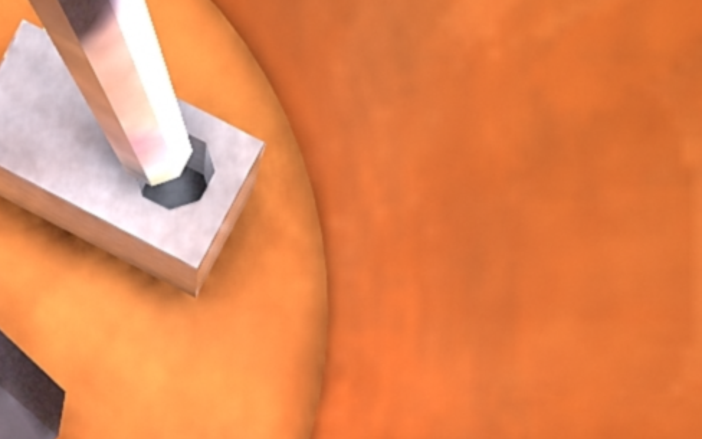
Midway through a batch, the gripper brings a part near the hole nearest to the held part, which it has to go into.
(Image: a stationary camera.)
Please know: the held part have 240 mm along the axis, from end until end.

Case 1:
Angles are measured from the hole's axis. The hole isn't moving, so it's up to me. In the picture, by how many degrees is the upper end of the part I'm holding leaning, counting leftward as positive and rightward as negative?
7.7°
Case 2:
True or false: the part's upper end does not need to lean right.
false
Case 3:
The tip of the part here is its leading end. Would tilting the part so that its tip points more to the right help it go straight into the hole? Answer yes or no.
no
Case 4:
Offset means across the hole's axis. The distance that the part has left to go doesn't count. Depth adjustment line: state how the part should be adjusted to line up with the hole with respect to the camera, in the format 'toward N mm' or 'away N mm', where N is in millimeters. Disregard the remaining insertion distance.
toward 2.6 mm
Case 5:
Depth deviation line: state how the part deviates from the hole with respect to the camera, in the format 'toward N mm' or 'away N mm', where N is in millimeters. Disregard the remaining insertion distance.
away 2.6 mm
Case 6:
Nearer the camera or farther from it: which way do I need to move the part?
Nearer the camera.
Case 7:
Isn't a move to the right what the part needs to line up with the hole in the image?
Yes
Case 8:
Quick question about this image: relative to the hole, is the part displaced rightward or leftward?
It's displaced leftward.
